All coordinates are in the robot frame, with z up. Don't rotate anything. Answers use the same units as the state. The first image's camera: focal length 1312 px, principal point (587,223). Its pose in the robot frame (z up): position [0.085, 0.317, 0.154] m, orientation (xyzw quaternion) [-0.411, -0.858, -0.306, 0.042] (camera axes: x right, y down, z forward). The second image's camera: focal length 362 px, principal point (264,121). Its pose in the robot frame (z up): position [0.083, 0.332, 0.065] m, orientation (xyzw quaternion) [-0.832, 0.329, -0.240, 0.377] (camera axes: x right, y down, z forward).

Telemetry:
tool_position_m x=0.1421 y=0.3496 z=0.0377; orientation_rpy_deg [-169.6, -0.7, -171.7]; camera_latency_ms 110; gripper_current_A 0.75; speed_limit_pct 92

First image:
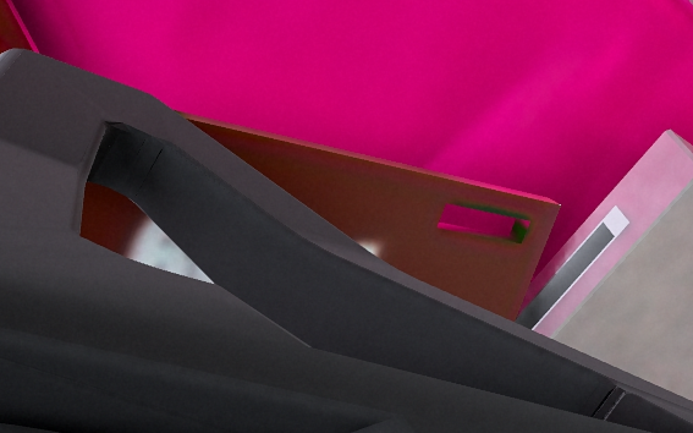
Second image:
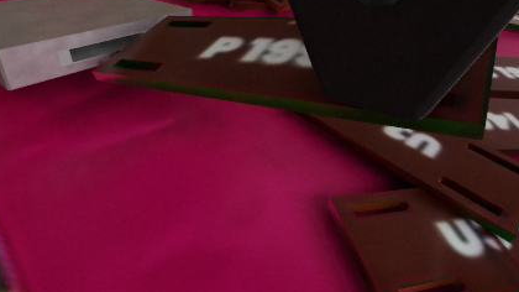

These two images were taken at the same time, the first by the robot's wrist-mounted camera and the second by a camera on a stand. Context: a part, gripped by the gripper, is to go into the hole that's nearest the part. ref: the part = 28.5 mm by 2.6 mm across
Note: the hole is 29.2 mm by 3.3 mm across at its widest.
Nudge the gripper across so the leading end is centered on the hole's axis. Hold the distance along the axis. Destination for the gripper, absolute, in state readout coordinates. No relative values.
x=0.1417 y=0.3496 z=0.0378

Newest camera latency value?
110 ms

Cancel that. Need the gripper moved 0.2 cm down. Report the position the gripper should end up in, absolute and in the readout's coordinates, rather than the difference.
x=0.1421 y=0.3496 z=0.0357
